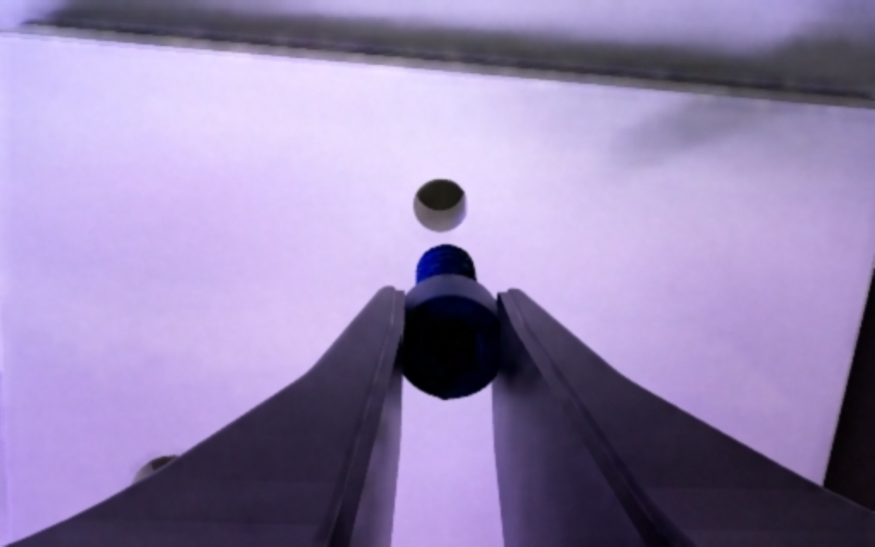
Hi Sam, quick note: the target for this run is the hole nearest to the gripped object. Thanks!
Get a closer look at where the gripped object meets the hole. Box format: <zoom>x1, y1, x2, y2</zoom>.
<zoom>310, 100, 570, 360</zoom>
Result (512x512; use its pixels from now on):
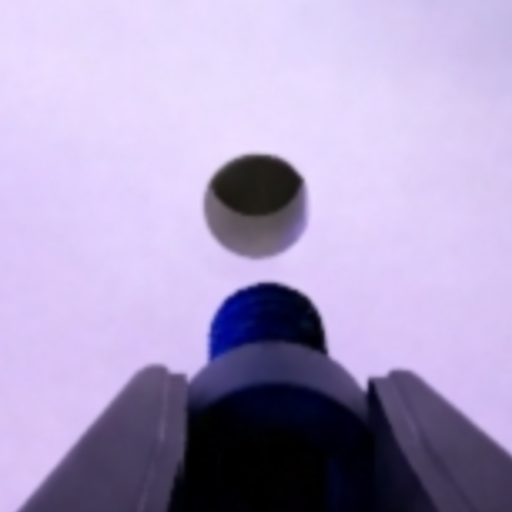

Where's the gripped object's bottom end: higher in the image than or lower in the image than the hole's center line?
lower

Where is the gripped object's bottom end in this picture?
(267, 335)

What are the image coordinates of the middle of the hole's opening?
(257, 206)

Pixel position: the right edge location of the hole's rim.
(310, 206)

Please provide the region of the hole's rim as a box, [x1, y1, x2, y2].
[205, 155, 309, 256]

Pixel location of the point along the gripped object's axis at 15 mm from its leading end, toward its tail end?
(269, 409)

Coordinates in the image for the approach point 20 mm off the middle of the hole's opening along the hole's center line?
(261, 272)

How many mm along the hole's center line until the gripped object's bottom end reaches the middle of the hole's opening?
Hard to tell when looking along the axis: probably 28 to 46 mm. A look from the side would settle it.

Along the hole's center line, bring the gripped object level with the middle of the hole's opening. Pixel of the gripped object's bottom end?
(260, 224)

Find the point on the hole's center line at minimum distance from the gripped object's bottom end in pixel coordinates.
(263, 313)
